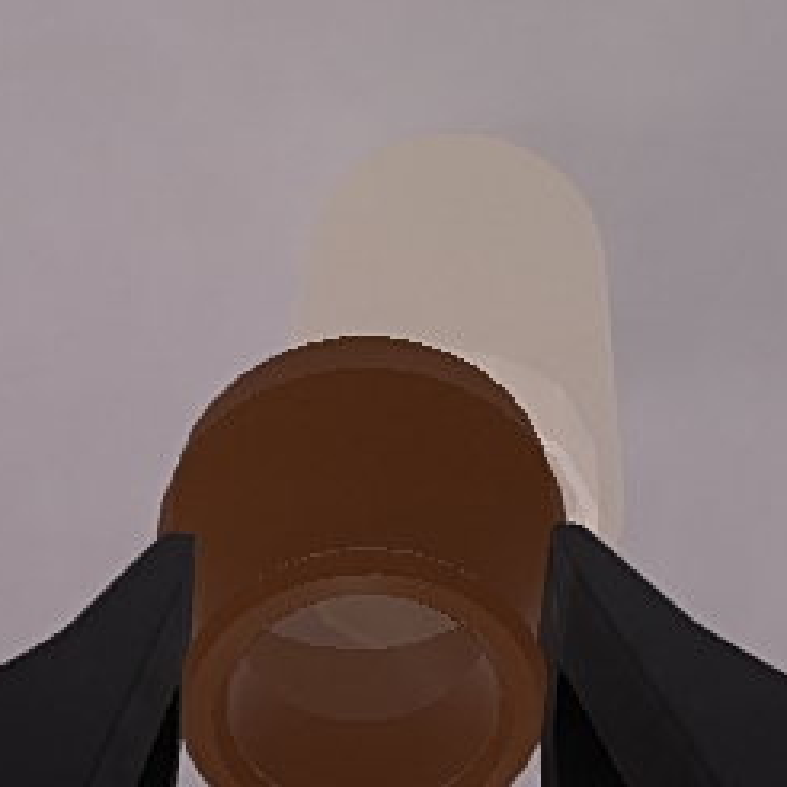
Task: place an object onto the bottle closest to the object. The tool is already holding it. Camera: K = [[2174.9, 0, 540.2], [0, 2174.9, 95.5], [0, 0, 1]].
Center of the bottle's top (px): (440, 537)
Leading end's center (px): (363, 498)
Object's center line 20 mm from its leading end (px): (364, 620)
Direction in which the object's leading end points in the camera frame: [-0.08, -0.41, 0.91]
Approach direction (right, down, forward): [-0.01, -0.40, 0.92]
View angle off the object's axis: 35°
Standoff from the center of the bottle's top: 10.5 mm
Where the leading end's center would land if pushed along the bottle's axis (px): (369, 442)
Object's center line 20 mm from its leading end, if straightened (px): (350, 617)

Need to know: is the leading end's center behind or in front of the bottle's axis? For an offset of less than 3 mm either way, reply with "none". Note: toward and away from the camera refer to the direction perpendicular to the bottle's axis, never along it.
In front

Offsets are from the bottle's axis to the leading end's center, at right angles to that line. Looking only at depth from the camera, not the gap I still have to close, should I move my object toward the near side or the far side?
Toward the far side.

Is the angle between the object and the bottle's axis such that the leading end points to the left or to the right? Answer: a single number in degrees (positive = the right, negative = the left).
-4

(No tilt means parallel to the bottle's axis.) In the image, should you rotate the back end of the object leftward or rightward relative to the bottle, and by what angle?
Leftward, 4°
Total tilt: 4°
